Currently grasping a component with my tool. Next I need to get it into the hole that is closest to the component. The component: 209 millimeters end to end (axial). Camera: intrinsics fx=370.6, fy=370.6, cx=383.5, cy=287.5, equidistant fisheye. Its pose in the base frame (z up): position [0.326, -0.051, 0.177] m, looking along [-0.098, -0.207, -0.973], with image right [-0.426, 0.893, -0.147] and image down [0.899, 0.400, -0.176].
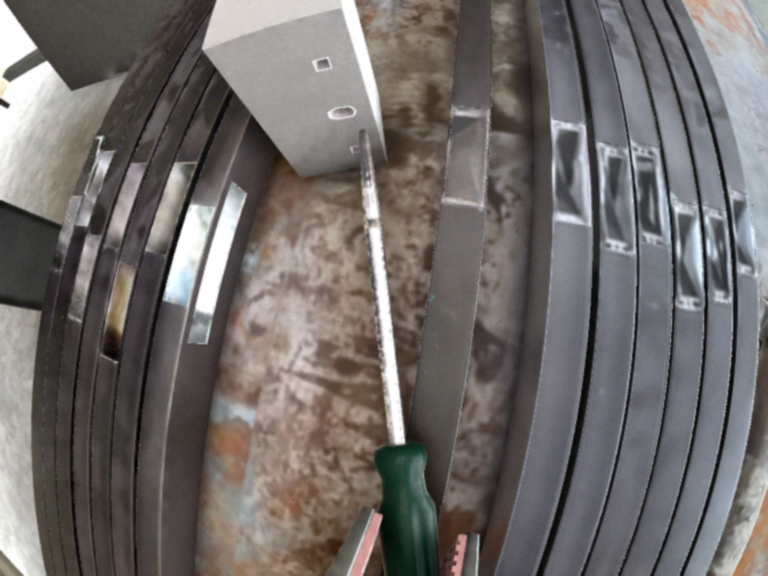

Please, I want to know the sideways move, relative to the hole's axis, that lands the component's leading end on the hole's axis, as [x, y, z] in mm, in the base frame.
[4.1, -6.7, 3.6]
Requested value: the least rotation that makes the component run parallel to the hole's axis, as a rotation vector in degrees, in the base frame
[-1, 1, -1]
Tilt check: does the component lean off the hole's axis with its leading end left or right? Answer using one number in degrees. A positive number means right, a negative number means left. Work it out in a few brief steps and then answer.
Leading end at [362, 129]
50 mm back along its center line: [374, 236]
If it were straight, that would be at [373, 238]
The difference has a component of 1.4 px right
At about 2.68 px/mm, that's 1.4 / 2.68 = 0.5 mm
Its tail end leans asin(0.5 / 50) = 1° that way, so its leading end points left
=> -1
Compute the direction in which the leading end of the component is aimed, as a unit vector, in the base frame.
[-0.85, -0.53, -0.03]
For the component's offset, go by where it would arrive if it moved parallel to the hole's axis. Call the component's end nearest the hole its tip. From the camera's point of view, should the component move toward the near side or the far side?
Toward the near side.
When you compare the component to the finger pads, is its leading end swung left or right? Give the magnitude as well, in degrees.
left, 22 degrees
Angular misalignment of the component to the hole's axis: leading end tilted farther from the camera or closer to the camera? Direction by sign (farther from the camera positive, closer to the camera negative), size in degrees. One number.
+2
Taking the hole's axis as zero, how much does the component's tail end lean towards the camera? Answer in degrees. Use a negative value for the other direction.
+2
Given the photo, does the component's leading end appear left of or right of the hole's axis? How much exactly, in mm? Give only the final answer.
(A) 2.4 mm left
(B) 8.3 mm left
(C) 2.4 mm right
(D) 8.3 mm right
D
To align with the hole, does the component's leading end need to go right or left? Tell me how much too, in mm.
left, 8.3 mm
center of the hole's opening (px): [342, 113]
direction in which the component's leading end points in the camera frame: [-0.11, -0.97, 0.22]
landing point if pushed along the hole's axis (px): [361, 114]
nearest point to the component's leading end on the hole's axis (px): [343, 128]
